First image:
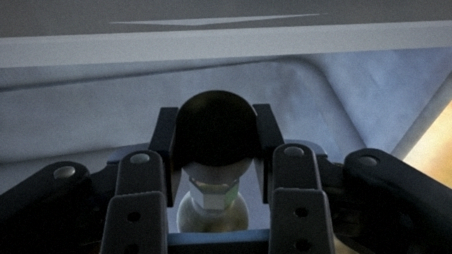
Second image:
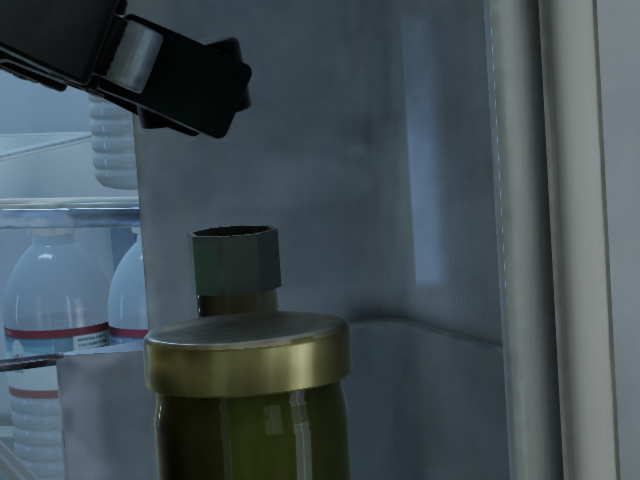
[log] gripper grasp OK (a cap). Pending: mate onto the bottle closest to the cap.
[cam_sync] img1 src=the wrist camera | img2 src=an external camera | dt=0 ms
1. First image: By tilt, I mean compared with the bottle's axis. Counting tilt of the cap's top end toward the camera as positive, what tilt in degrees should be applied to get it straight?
-7.4°
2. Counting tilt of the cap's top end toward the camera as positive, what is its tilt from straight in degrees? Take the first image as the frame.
7.4°
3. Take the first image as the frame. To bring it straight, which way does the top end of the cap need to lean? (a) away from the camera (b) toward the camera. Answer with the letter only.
a
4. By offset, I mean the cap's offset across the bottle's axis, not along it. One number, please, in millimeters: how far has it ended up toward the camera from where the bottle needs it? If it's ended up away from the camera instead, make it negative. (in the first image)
+7.8 mm
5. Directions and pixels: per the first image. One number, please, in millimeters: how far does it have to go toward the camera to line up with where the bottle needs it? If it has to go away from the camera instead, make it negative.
-7.8 mm
